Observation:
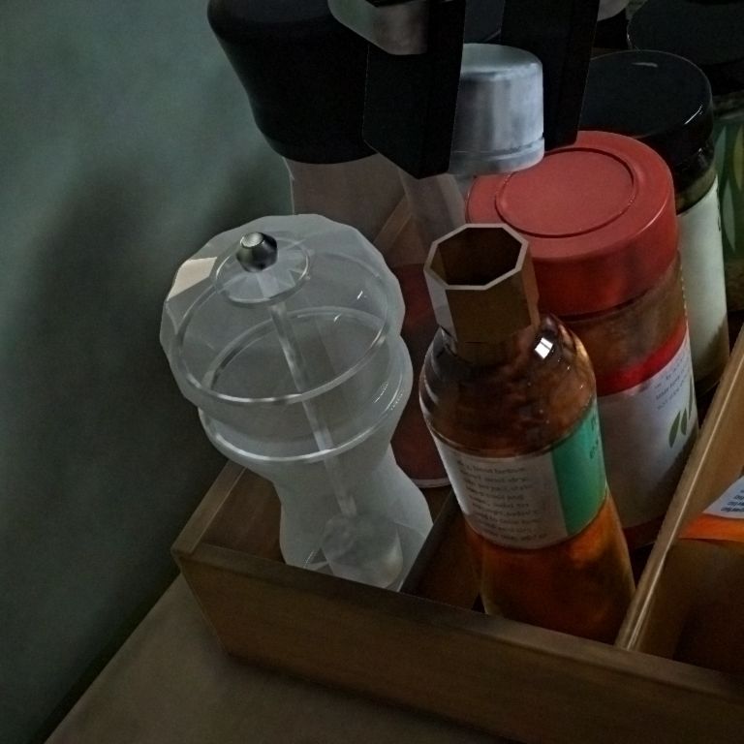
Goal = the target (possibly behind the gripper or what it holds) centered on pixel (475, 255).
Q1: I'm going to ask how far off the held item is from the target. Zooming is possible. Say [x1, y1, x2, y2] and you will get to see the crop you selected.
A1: [270, 0, 710, 440]
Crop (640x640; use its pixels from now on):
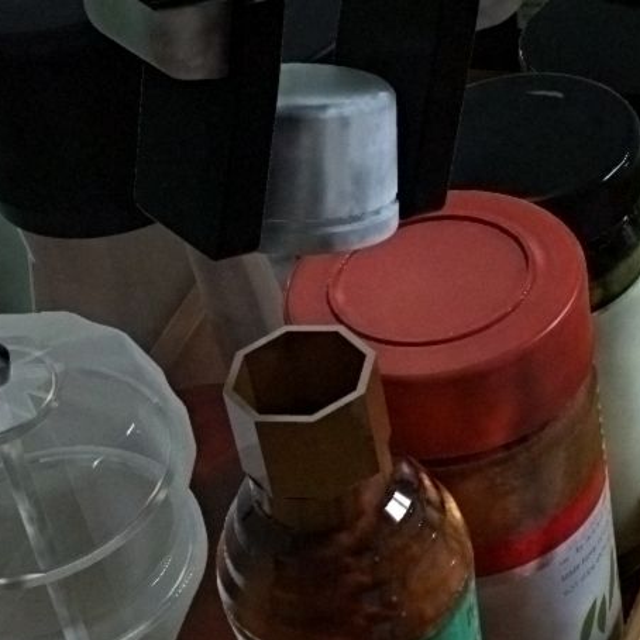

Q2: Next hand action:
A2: Swing the held item's top 13° to the left and 17° nearer to the camera, pivoting on its leading end. Shift the held item 4 mm to the left and 4 mm further from the camera. Then slide it straight on.

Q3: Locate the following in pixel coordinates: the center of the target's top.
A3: [299, 372]

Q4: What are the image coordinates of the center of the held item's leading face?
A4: [294, 223]

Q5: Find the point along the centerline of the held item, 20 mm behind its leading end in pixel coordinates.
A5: [297, 85]

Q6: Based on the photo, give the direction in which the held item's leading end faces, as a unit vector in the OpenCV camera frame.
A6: [0.01, 0.90, 0.44]

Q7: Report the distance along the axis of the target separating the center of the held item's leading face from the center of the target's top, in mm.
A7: 30 mm

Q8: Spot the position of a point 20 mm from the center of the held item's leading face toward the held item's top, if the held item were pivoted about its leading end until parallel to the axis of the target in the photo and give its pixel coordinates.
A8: [269, 106]

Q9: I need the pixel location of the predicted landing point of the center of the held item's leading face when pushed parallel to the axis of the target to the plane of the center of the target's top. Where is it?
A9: [328, 381]
